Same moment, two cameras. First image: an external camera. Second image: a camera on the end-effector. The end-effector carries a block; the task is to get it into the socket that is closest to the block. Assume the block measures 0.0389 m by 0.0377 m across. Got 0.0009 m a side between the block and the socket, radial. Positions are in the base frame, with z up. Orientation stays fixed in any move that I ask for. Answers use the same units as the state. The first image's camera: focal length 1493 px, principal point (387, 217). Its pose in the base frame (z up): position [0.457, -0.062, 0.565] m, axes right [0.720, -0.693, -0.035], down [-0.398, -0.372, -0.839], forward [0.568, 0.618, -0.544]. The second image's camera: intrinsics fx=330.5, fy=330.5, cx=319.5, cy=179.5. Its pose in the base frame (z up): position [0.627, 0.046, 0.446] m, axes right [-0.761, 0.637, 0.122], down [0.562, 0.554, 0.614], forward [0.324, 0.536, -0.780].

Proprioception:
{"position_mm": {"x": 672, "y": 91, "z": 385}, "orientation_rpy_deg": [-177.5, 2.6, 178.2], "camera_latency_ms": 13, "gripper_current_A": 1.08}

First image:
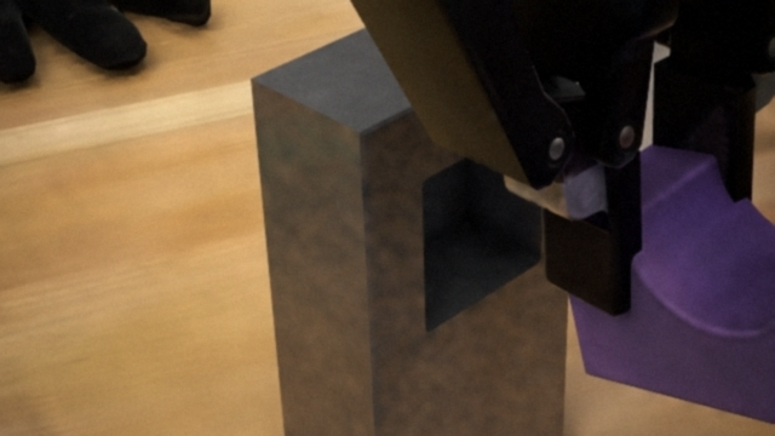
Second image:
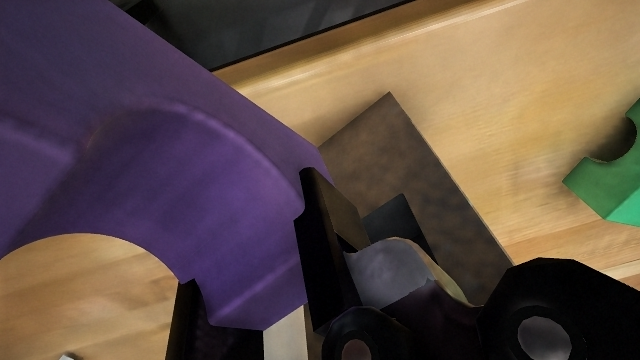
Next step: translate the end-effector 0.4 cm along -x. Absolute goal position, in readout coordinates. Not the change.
{"x": 668, "y": 91, "z": 385}

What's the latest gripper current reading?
1.08 A

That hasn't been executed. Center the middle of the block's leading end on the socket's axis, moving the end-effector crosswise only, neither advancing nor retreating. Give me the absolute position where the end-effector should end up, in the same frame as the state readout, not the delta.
{"x": 666, "y": 91, "z": 381}
